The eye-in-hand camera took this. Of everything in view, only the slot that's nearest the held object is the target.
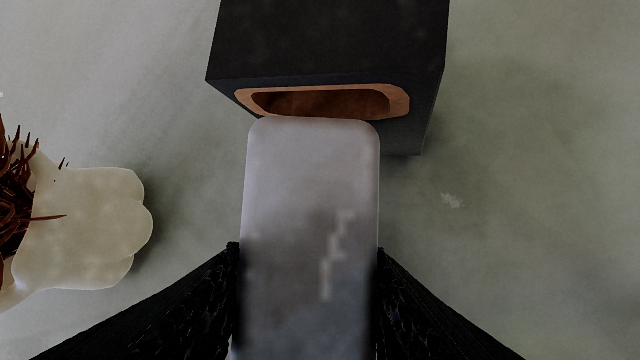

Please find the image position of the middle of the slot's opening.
(318, 105)
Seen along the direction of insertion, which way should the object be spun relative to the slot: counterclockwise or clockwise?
It should be spun counterclockwise.
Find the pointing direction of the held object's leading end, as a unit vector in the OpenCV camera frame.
[0.05, -0.99, 0.12]
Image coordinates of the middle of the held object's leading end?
(315, 120)
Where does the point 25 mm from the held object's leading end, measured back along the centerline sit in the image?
(312, 183)
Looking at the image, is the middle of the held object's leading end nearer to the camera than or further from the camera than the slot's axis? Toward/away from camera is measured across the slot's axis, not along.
Further
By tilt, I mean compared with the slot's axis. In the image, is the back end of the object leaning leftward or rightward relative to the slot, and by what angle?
Rightward, 5°
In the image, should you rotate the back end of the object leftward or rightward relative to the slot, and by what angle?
Leftward, 5°
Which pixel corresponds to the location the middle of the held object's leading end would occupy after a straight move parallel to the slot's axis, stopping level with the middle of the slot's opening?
(316, 110)
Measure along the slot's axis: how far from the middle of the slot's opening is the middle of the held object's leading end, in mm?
4.1 mm
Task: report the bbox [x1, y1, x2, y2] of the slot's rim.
[251, 88, 390, 117]
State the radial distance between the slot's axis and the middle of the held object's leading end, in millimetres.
5.3
